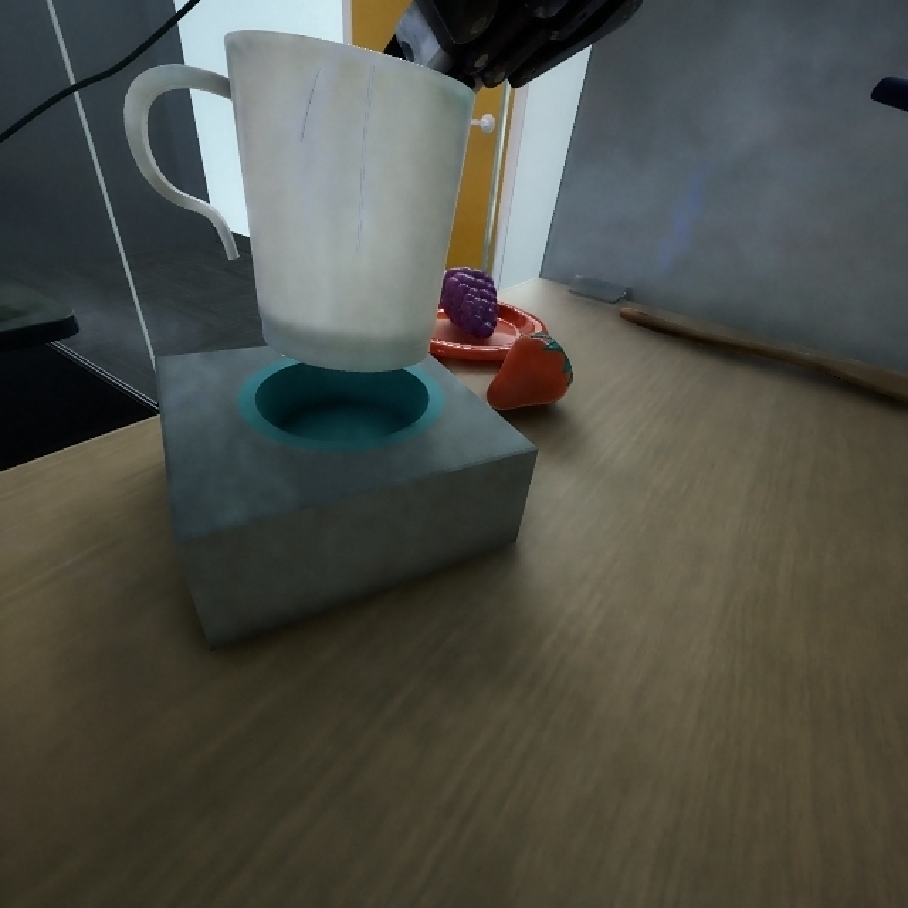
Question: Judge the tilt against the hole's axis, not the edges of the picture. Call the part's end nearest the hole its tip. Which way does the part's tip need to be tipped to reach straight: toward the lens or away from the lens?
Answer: Away from the lens, by 3°.

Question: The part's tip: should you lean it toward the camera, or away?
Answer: away

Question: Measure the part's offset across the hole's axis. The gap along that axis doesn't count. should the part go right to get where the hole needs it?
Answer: no

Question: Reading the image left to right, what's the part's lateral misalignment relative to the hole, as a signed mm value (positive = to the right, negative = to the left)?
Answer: +2.3 mm

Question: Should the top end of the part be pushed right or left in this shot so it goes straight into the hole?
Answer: Left.

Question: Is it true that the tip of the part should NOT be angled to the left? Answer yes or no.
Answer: yes

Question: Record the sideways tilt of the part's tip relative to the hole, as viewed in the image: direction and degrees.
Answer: Left, 4°

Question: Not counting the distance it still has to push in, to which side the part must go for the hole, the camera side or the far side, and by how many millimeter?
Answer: To the camera side, 8.6 mm.

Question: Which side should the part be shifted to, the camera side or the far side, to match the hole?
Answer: The camera side, 8.6 mm.

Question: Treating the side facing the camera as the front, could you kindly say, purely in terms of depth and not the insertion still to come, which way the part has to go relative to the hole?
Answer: Toward the front
